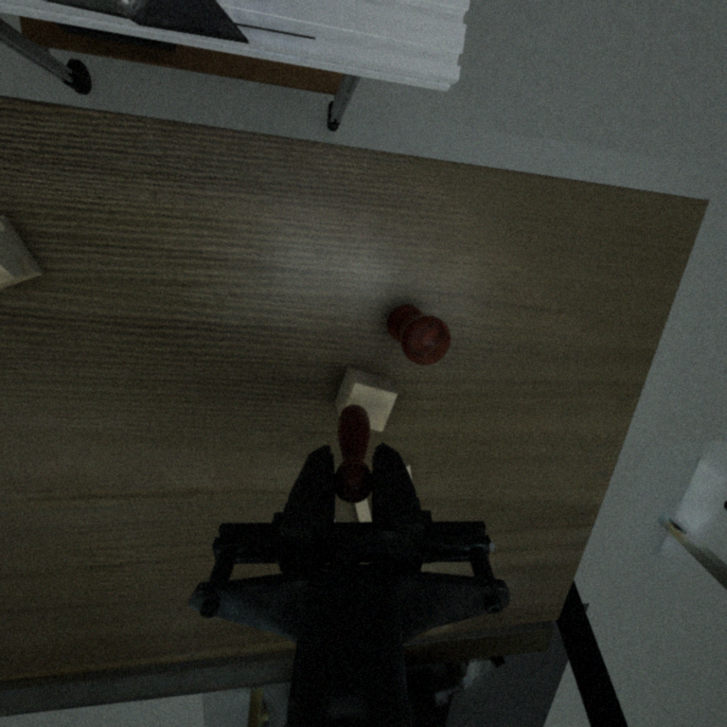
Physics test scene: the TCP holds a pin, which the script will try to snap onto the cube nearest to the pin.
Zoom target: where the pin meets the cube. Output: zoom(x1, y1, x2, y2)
zoom(270, 340, 440, 510)
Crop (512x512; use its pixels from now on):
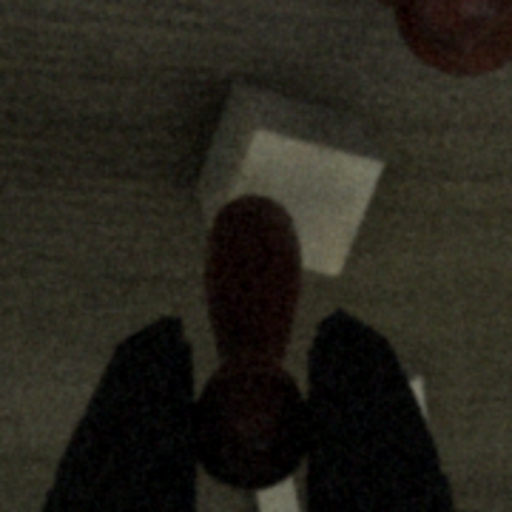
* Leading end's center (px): (253, 230)
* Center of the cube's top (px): (299, 206)
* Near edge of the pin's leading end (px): (239, 194)
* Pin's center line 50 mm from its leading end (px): (251, 374)
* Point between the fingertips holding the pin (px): (251, 369)
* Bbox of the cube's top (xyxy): [210, 128, 386, 279]
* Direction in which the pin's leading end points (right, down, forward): [-0.02, -0.33, 0.94]
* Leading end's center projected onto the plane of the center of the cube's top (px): (246, 210)

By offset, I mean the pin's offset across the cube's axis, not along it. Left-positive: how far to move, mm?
-10.6 mm

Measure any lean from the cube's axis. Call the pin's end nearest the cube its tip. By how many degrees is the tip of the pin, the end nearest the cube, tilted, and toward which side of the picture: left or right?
9° to the right

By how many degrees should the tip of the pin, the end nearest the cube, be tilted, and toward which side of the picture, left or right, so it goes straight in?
9° to the left

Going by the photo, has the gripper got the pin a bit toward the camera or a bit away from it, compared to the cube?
A bit toward the camera, 3.6 mm.

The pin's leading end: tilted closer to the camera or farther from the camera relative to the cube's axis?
Farther
